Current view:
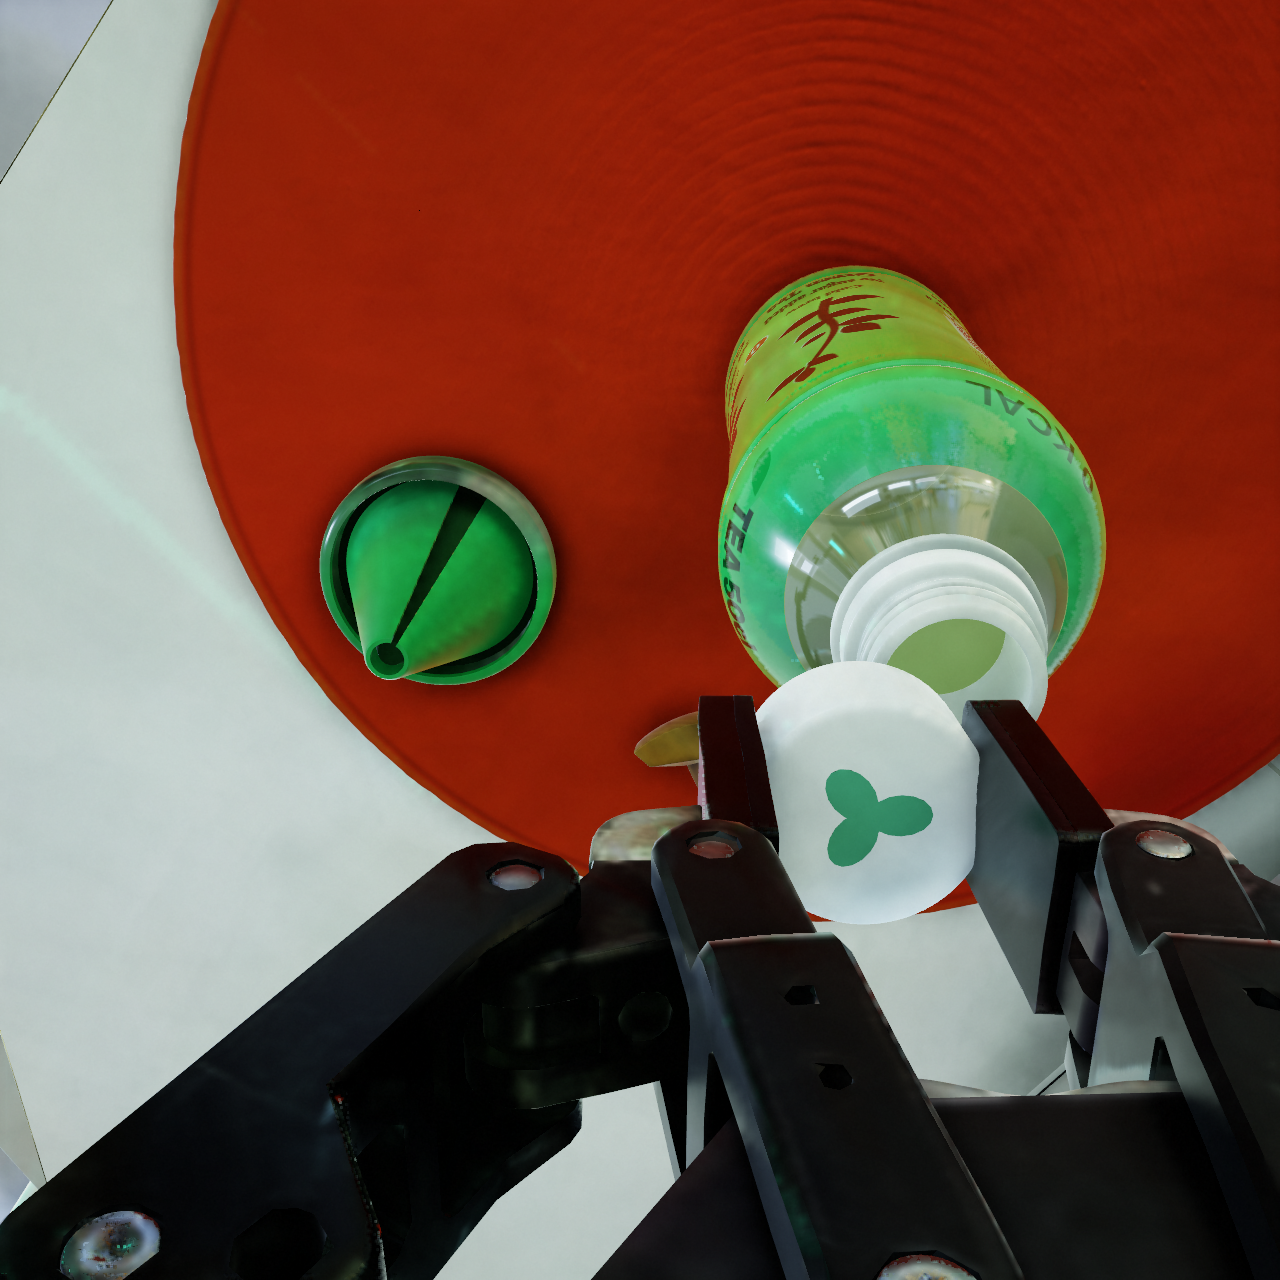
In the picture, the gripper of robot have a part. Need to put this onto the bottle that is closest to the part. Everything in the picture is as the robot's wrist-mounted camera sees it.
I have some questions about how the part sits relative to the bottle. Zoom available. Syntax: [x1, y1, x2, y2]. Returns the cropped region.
[520, 330, 1220, 1030]
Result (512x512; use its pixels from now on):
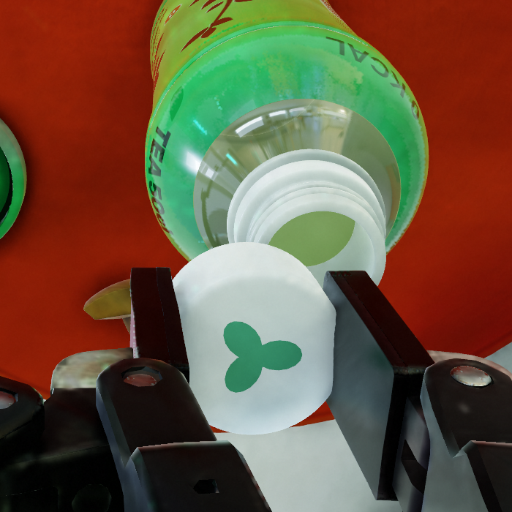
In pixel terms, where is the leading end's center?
(241, 320)
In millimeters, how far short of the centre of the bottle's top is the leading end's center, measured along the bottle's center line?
13.4 mm
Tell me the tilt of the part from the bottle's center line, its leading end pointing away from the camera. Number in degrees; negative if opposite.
5
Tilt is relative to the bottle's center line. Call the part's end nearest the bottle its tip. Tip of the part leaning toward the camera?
No
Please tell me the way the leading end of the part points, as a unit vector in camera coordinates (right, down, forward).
[-0.01, -0.27, 0.96]
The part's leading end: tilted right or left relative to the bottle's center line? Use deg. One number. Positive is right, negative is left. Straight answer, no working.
-6
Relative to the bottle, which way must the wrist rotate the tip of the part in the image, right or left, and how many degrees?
Right, 6 degrees
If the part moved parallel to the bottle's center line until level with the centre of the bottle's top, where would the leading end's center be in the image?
(235, 287)
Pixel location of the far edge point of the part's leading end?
(262, 393)
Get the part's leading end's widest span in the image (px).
168
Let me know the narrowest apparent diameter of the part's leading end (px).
154
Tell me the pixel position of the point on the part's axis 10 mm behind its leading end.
(250, 341)
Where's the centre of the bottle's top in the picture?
(319, 262)
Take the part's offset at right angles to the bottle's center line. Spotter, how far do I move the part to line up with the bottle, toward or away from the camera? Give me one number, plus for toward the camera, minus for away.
+1.0 mm
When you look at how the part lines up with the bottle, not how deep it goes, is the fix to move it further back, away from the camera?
No
